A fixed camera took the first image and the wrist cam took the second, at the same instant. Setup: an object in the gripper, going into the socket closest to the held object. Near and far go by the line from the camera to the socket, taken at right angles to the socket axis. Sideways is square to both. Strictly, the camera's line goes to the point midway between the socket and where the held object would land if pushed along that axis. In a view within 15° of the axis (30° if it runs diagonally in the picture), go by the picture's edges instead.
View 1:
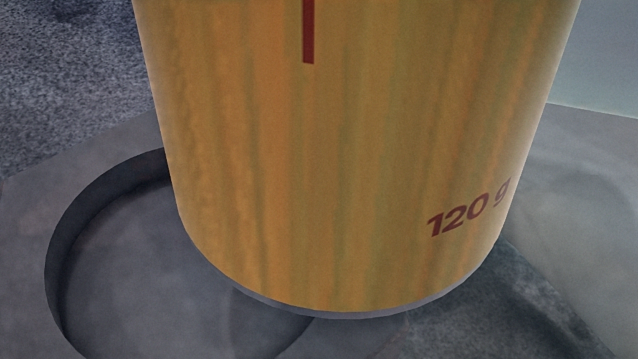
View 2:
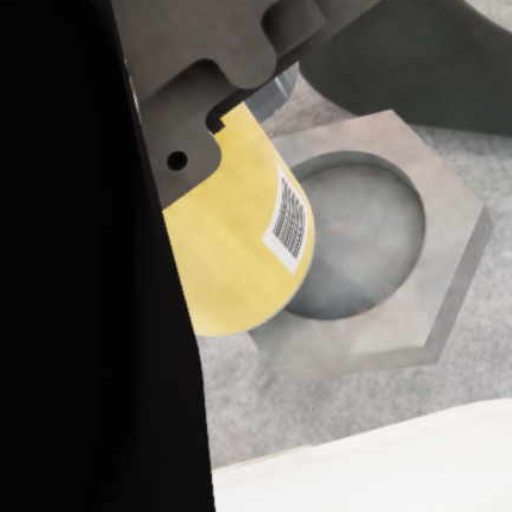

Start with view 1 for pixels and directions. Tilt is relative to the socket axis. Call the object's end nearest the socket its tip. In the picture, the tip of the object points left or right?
right
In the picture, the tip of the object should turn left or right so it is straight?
left
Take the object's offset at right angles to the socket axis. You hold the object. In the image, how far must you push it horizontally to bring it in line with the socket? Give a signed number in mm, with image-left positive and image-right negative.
+32 mm
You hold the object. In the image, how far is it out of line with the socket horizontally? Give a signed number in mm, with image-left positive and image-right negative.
-32 mm
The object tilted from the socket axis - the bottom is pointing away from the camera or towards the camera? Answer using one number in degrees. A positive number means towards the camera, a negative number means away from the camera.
+5
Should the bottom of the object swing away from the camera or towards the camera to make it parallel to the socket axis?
Away
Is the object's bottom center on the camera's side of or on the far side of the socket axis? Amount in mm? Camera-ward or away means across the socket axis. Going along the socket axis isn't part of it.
Camera's side, 3 mm
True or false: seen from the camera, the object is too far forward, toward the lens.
True
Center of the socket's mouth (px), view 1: (192, 248)
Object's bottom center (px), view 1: (340, 179)
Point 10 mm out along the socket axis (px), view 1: (188, 224)
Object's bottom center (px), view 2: (222, 242)
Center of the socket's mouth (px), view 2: (332, 231)
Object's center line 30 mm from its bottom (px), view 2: (188, 209)
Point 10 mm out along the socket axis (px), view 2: (323, 219)
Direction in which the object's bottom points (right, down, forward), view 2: [0.37, 0.42, 0.83]
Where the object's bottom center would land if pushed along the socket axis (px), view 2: (255, 273)
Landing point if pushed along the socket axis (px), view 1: (330, 254)
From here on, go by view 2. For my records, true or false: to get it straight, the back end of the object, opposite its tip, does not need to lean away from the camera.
False
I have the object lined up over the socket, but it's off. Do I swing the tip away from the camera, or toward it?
Toward the camera.
